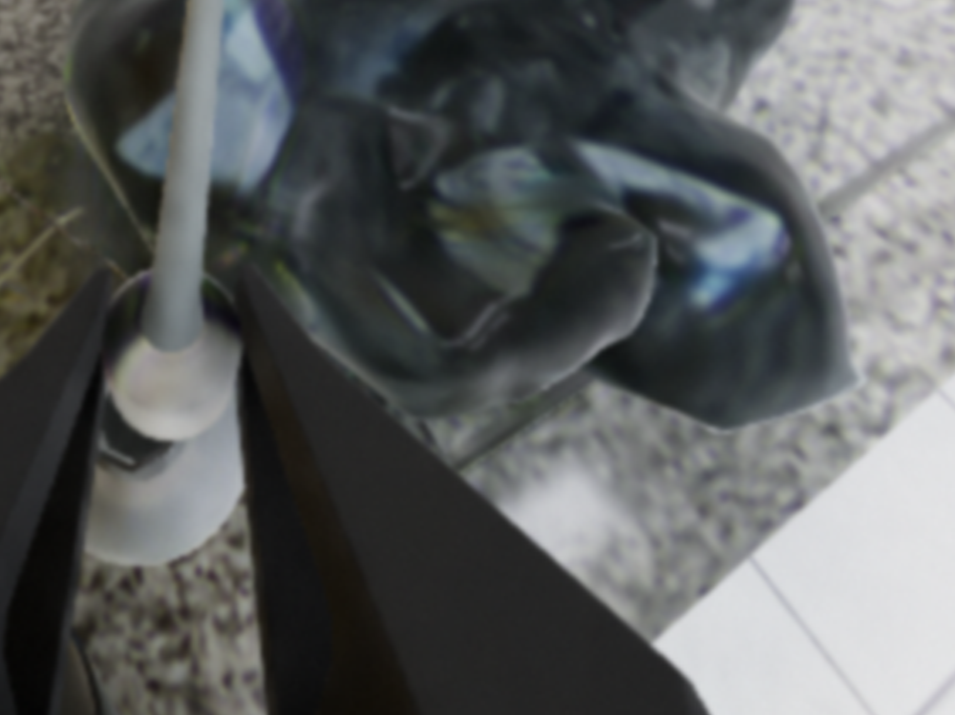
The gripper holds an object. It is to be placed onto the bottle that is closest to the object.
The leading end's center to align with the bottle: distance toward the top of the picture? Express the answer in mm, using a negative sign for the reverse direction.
-7.3
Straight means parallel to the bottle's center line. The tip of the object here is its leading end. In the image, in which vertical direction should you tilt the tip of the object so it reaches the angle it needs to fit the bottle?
Up
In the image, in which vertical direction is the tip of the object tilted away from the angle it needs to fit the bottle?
Down
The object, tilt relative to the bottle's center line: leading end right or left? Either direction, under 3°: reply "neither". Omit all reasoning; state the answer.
neither
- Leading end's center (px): (171,368)
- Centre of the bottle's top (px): (132,412)
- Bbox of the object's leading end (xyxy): [108, 306, 234, 440]
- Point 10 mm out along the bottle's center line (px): (128,408)
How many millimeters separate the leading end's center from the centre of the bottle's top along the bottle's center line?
Hard to tell when looking along the axis: probably 2 to 16 mm. A look from the side would help.
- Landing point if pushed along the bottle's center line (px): (171,371)
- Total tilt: 11°
